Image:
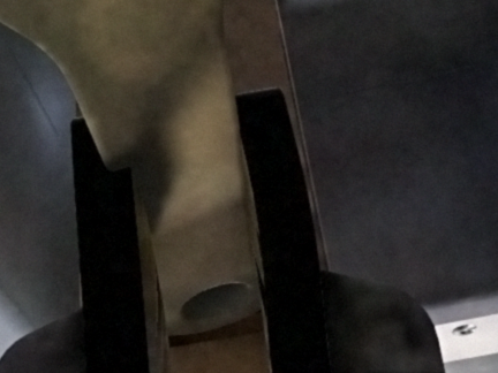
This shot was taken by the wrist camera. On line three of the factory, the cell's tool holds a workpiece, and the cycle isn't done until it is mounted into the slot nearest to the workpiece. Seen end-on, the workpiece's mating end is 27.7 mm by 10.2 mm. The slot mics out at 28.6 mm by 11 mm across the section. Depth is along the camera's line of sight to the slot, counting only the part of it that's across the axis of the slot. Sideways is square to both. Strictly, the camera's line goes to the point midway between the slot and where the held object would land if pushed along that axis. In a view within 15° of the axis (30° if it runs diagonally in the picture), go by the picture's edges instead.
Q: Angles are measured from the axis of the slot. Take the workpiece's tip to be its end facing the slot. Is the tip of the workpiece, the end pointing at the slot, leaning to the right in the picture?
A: No

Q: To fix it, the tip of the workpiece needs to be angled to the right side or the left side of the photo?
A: It needs to be angled to the right side.

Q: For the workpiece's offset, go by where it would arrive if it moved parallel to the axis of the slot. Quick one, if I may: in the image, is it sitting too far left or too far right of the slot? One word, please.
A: right

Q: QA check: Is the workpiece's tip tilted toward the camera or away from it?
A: The tip is tilted 6.5° away from the camera.

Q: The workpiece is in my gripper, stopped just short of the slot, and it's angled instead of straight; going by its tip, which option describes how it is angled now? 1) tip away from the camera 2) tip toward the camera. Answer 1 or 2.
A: 1

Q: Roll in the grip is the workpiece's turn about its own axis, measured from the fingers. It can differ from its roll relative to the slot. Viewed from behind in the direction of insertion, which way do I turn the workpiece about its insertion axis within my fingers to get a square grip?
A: Clockwise

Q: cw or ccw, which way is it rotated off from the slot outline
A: ccw
